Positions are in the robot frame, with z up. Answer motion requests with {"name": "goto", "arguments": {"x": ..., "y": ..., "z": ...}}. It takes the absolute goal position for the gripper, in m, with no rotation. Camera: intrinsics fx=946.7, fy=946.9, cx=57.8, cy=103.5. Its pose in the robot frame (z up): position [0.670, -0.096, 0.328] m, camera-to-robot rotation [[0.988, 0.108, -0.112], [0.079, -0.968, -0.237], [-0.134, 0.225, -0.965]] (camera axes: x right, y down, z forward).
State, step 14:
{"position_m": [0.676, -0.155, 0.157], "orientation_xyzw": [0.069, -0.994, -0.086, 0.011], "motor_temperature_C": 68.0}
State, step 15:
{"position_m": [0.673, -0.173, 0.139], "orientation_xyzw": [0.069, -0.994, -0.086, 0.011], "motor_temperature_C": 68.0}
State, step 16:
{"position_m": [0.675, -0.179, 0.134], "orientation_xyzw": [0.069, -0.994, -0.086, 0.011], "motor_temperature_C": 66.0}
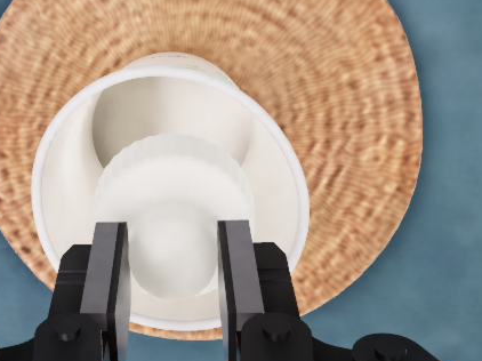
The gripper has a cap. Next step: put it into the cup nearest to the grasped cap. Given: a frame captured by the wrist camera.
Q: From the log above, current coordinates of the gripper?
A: [0.675, -0.179, 0.134]

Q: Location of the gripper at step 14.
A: [0.676, -0.155, 0.157]

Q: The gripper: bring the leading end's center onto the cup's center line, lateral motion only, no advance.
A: {"name": "goto", "arguments": {"x": 0.674, "y": -0.184, "z": 0.134}}

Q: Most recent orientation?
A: [0.069, -0.994, -0.086, 0.011]
